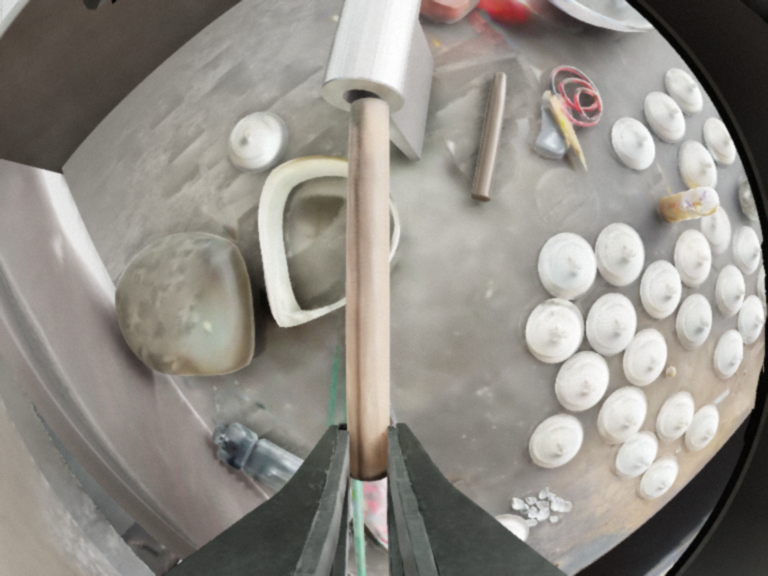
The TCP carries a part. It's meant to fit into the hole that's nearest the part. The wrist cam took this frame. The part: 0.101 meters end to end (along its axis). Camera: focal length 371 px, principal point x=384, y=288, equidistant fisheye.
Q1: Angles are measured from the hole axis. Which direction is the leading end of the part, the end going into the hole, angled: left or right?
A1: left

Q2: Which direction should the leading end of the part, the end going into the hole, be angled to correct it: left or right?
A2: right

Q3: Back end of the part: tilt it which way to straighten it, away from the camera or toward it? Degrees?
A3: Away from the camera, 7.1°

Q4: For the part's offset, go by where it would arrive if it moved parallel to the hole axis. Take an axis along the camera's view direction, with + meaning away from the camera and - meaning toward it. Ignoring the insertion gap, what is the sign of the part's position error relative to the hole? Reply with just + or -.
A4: -

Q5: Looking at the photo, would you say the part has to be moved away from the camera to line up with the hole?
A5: Yes

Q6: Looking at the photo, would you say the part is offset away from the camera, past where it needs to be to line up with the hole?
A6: No

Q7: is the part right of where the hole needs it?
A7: yes
